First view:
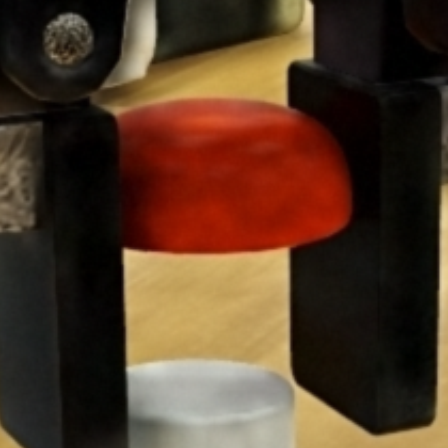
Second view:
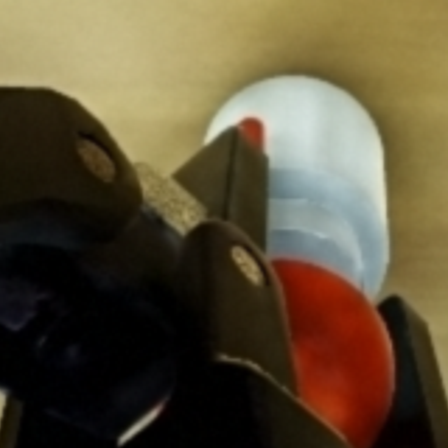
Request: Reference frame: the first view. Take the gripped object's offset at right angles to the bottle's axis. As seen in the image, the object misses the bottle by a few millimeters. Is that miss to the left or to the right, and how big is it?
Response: To the right, 2.0 mm

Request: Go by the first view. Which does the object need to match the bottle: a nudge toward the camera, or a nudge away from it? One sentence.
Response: It needs a nudge toward the camera.

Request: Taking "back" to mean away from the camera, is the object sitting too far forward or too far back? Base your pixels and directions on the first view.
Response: too far back

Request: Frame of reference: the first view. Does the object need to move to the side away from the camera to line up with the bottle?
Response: No
